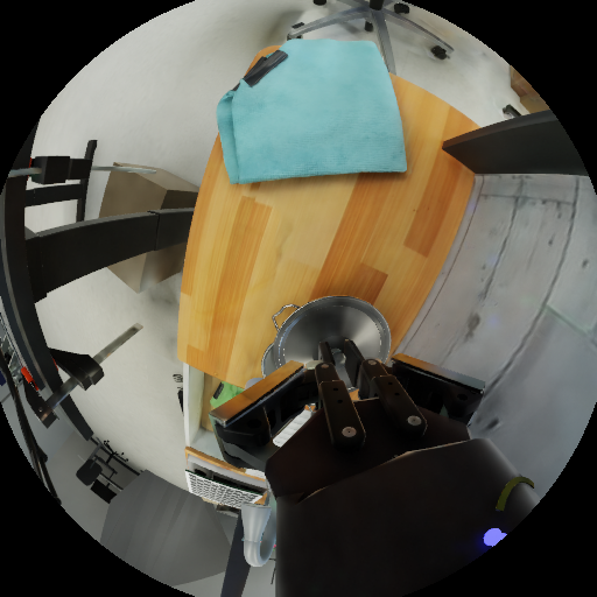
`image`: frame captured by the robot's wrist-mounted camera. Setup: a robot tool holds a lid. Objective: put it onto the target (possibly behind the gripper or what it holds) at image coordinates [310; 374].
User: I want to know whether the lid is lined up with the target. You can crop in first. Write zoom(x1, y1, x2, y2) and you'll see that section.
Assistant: zoom(160, 160, 470, 470)
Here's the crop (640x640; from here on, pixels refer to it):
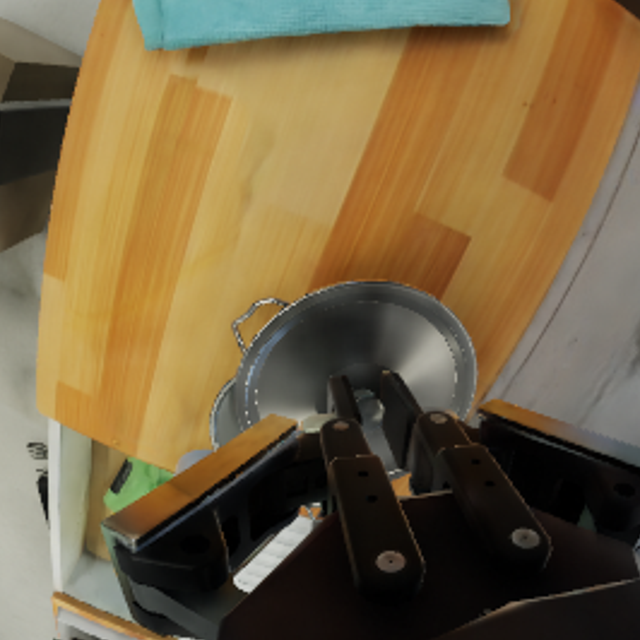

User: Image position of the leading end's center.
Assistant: (359, 396)

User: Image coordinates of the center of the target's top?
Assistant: (311, 442)

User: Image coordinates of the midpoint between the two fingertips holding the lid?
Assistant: (361, 397)

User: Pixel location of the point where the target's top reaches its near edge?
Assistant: (311, 353)

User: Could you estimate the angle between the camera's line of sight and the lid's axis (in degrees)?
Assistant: 35 degrees

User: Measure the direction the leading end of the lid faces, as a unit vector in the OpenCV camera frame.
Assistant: [-0.02, -0.33, 0.94]

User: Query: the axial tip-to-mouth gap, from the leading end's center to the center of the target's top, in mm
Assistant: 13 mm

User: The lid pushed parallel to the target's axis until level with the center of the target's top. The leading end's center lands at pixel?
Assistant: (358, 378)

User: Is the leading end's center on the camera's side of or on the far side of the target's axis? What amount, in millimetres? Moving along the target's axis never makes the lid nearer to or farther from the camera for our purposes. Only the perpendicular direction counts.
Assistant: Camera's side, 37 mm

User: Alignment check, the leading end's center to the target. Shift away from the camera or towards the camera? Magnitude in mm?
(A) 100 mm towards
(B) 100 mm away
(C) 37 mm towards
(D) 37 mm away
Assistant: D

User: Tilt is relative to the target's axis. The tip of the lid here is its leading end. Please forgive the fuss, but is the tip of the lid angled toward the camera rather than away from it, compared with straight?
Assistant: No

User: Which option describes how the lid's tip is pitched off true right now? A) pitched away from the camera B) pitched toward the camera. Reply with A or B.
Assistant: A

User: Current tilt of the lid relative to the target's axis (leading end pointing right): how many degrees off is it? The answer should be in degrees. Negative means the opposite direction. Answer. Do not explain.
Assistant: -8
